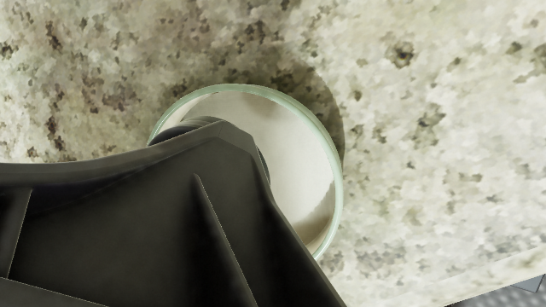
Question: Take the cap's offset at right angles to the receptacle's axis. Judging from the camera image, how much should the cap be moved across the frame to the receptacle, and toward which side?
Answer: 3 mm toward the right
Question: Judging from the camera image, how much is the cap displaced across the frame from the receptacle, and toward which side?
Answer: 3 mm toward the left
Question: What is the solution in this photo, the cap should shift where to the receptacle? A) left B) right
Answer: B
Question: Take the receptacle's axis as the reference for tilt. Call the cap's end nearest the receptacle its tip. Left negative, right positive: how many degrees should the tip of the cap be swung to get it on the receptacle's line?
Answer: -7°
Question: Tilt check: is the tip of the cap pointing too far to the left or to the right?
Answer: right
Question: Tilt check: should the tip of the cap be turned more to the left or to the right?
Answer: left
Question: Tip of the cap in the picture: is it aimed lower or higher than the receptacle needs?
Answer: higher
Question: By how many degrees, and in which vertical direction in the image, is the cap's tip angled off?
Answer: 6° up
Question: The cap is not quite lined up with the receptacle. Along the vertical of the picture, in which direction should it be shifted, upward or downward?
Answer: Downward
